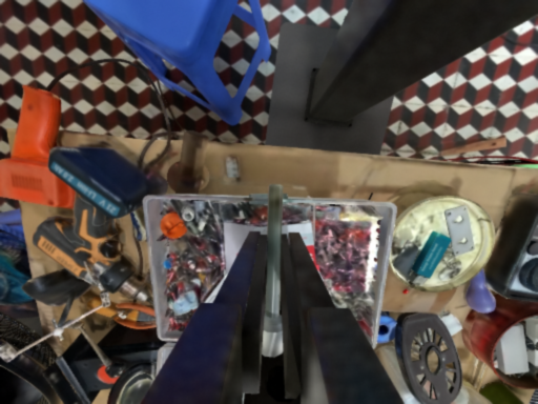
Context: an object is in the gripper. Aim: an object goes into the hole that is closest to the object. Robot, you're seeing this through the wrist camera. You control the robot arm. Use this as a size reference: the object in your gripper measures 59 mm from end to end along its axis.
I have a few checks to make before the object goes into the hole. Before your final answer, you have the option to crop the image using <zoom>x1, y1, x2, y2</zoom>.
<zoom>170, 154, 420, 404</zoom>
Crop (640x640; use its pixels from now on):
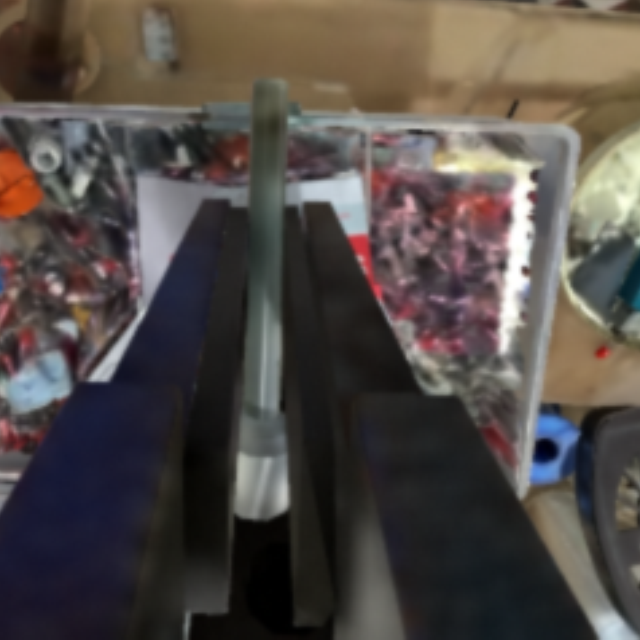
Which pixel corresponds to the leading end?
(255, 498)
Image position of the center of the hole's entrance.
(287, 585)
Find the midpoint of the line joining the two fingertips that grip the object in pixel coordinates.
(265, 250)
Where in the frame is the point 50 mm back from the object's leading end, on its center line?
(274, 144)
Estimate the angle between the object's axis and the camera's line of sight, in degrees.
50°
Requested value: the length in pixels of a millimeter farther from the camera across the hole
6.9
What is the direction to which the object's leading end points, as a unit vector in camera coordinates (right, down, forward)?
[-0.05, 1.00, 0.05]
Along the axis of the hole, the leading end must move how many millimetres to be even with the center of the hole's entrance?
20.5 mm
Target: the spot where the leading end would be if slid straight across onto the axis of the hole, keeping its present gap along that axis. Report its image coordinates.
(295, 474)
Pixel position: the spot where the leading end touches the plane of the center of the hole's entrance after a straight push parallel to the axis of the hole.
(248, 613)
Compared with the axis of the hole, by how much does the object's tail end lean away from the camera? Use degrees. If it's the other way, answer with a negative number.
8
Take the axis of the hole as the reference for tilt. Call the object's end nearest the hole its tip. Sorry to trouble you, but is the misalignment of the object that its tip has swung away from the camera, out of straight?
No
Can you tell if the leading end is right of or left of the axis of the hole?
Left
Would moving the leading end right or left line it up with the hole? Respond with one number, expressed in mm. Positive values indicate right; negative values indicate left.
5.5
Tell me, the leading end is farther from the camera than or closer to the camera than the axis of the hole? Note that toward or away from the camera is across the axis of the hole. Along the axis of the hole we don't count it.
Closer
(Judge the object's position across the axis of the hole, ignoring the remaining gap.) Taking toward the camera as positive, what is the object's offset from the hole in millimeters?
4.7 mm
